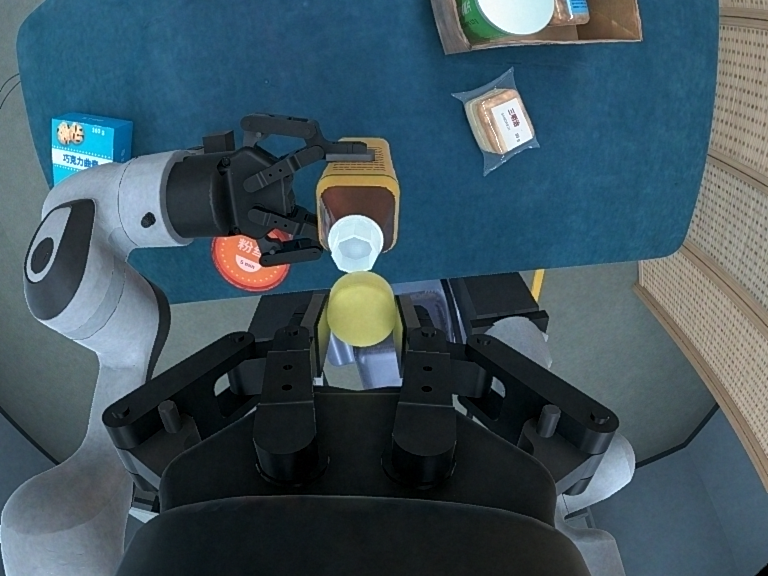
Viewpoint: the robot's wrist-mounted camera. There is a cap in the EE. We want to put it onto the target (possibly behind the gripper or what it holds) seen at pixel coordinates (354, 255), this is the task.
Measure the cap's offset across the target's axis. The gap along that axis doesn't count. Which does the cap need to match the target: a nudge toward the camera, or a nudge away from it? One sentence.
It needs a nudge toward the camera.
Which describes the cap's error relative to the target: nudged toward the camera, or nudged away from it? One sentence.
It's nudged away from the camera.
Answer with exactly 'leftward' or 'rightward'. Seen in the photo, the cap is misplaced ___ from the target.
rightward
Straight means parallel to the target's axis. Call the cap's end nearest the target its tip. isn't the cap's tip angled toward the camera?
no
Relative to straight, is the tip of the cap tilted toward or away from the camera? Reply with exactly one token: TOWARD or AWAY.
AWAY
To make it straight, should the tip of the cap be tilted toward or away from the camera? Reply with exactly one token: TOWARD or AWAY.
TOWARD
